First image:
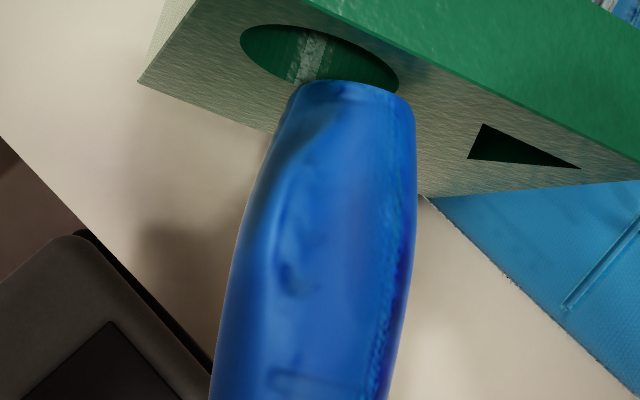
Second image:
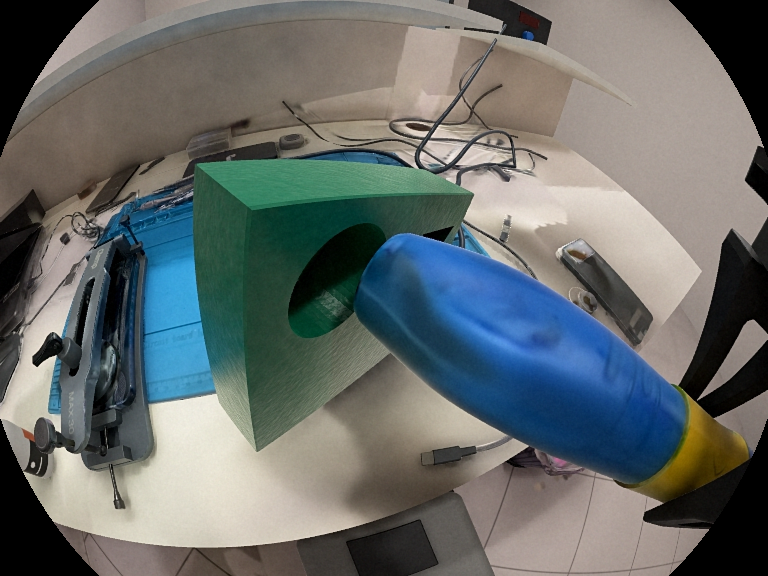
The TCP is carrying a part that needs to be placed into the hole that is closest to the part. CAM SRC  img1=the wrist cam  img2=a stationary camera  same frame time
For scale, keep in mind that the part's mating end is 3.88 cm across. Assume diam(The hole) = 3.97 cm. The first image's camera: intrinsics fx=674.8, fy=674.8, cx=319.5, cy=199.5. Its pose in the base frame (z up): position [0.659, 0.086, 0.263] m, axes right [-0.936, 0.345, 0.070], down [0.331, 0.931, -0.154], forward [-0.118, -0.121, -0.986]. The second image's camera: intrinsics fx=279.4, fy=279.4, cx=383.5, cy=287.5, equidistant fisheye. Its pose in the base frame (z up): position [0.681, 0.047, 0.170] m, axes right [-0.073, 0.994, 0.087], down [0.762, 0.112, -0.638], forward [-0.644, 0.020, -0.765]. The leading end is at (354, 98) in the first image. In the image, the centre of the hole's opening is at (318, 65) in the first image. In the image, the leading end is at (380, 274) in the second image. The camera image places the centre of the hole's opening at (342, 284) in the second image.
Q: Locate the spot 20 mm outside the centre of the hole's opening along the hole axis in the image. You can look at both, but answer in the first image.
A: (295, 143)
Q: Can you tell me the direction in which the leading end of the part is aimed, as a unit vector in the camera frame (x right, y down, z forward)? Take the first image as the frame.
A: [0.19, -0.97, 0.17]
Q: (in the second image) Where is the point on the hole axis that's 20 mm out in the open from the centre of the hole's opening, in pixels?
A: (395, 324)
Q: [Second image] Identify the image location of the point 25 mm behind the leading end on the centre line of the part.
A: (452, 316)
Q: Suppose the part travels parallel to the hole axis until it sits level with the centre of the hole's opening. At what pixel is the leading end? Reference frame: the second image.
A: (366, 265)
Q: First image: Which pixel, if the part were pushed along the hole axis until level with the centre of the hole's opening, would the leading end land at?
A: (360, 77)
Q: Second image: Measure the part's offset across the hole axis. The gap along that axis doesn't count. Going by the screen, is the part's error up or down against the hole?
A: The error is up on the screen.
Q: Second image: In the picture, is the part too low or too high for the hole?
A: It's too high in the picture.
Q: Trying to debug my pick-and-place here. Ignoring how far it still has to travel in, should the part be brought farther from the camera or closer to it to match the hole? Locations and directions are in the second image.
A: Closer
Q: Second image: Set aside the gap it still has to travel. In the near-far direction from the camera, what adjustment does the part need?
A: Move it nearer the camera.
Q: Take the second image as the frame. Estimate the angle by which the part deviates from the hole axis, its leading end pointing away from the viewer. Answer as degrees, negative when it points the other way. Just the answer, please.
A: -3
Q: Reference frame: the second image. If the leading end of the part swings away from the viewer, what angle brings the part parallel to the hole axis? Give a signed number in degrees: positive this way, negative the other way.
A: +3
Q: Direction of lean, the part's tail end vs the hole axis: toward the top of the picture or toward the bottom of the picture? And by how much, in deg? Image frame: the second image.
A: 4° up
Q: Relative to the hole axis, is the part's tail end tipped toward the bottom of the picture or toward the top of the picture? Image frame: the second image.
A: Up
